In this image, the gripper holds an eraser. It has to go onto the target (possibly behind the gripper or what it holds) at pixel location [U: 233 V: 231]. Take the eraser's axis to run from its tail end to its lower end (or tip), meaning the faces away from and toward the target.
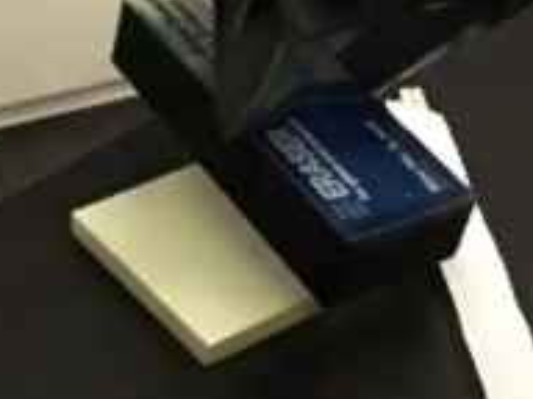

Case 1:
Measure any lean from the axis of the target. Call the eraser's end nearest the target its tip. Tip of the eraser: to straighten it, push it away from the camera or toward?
Toward
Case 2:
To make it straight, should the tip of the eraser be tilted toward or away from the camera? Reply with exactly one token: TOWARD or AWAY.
TOWARD
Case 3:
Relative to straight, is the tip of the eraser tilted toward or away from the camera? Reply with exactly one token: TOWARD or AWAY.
AWAY
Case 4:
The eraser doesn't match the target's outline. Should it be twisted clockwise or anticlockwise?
anticlockwise
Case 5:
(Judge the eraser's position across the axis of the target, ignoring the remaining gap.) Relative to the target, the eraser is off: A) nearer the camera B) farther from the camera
B
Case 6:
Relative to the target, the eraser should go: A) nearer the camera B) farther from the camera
A
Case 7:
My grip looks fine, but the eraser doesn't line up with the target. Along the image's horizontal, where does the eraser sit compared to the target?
To the right of it.
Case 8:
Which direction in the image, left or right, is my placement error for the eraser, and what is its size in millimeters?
Right, 11.2 mm
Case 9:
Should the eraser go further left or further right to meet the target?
left
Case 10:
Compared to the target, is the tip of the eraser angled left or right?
Left.
